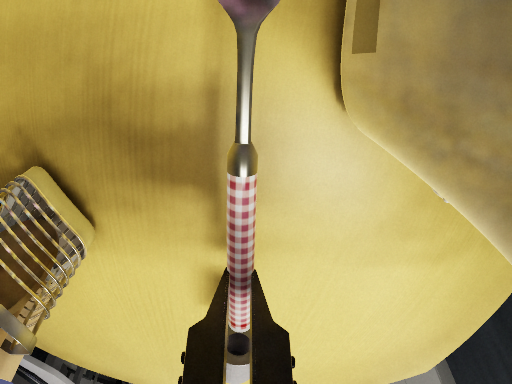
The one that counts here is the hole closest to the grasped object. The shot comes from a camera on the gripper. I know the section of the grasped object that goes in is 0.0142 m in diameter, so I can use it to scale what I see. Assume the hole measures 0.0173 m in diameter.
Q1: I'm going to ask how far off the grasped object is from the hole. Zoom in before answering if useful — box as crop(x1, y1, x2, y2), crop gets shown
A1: crop(170, 250, 300, 380)
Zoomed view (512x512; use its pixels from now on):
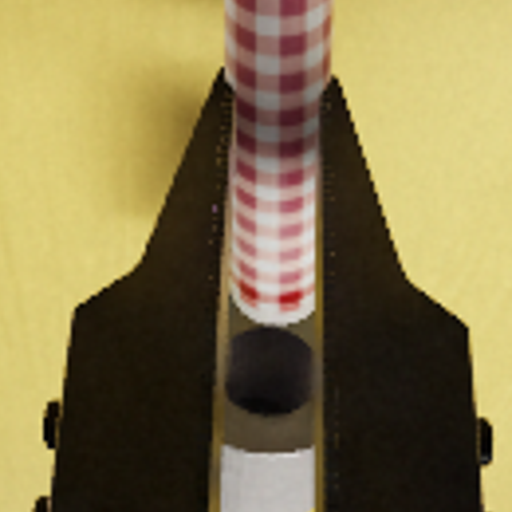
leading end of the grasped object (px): [277, 290]
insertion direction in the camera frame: [-0.12, 0.87, 0.48]

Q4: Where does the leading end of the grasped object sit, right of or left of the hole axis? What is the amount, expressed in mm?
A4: 0.6 mm left
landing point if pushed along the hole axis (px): [266, 355]
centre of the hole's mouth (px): [268, 370]
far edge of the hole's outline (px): [274, 327]

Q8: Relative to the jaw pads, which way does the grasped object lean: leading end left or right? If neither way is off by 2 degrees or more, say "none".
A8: none

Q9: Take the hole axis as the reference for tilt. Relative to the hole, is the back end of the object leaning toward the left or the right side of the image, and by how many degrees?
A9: Toward the left side, 4.2 degrees

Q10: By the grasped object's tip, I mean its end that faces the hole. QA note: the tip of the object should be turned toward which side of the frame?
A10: Left
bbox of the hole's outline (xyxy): [215, 327, 319, 415]
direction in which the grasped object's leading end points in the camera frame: [-0.05, 0.87, 0.49]
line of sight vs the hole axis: 26.0 degrees

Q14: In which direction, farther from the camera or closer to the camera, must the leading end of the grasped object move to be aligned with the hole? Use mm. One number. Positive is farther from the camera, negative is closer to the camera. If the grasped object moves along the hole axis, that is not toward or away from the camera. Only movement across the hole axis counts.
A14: -2.9

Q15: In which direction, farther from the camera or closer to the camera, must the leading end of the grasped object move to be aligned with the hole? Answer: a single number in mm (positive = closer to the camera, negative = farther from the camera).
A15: 2.9
